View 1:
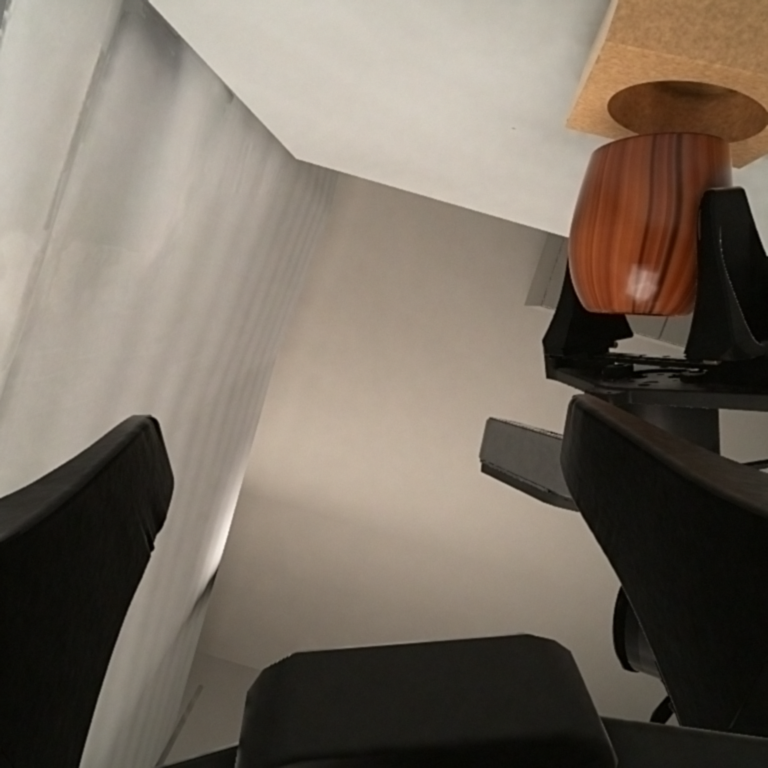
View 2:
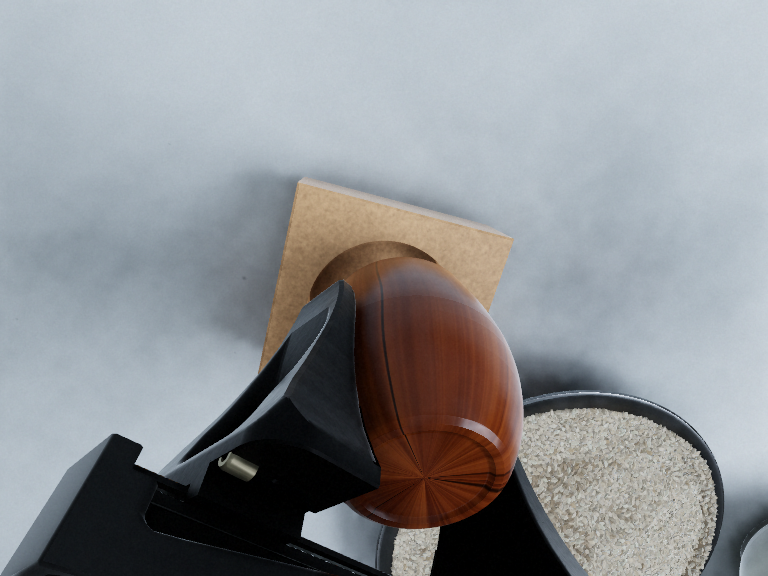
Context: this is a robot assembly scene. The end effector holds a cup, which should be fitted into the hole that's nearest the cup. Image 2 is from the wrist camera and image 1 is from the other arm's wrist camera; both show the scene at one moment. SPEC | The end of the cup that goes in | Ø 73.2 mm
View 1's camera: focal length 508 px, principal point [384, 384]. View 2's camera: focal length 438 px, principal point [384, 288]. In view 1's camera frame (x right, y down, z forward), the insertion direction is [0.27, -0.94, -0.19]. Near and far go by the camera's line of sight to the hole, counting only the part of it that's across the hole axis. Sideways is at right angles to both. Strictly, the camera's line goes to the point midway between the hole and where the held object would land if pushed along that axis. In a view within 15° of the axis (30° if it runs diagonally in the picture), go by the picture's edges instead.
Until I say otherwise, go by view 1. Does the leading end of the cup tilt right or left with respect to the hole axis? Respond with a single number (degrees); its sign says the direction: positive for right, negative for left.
-13

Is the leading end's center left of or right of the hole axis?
left

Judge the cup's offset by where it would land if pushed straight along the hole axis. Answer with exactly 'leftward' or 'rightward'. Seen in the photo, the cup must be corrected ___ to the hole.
rightward
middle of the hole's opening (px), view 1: [682, 116]
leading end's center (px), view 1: [656, 152]
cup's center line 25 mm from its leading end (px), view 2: [405, 355]
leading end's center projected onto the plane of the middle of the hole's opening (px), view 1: [672, 110]
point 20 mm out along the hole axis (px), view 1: [667, 156]
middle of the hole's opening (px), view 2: [382, 315]

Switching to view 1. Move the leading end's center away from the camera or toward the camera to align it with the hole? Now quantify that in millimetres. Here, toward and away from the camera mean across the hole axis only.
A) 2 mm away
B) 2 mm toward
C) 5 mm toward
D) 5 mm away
D
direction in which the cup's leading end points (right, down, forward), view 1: [0.06, -0.99, -0.14]
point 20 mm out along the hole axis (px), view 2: [386, 330]
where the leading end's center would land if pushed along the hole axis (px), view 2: [394, 304]
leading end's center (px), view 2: [399, 320]
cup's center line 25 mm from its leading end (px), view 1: [649, 203]
